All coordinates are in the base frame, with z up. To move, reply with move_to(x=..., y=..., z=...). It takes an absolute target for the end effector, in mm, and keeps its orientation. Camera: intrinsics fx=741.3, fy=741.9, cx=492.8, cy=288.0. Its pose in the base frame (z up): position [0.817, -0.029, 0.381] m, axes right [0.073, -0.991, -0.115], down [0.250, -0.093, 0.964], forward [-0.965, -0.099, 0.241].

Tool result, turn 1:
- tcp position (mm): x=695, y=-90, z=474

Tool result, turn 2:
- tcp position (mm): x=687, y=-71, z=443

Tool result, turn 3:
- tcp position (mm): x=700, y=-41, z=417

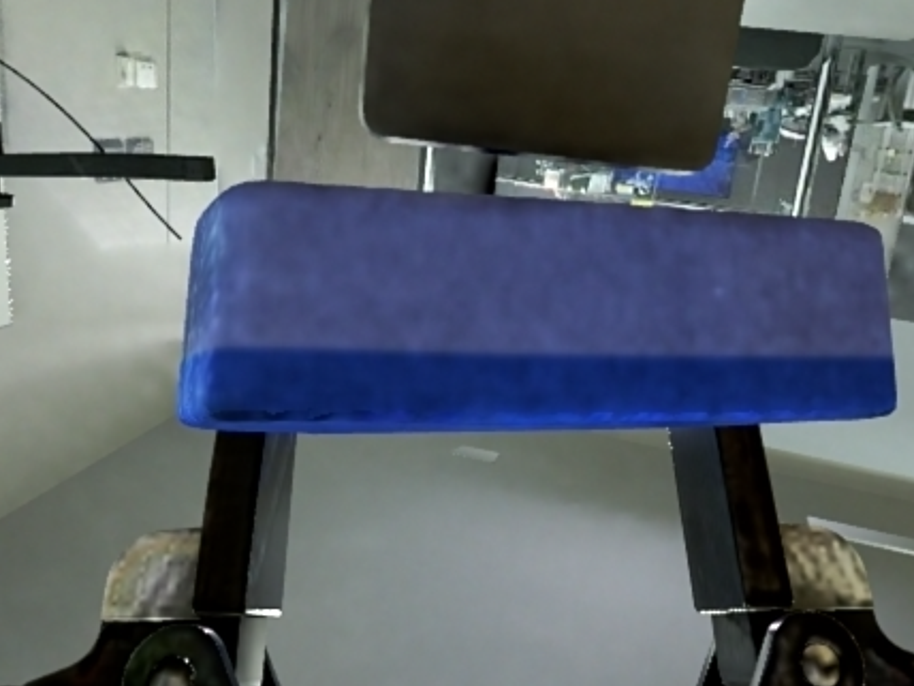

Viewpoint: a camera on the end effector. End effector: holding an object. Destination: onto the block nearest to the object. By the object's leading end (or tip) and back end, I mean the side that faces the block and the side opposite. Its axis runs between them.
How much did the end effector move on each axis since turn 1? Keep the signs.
x=5, y=49, z=-57
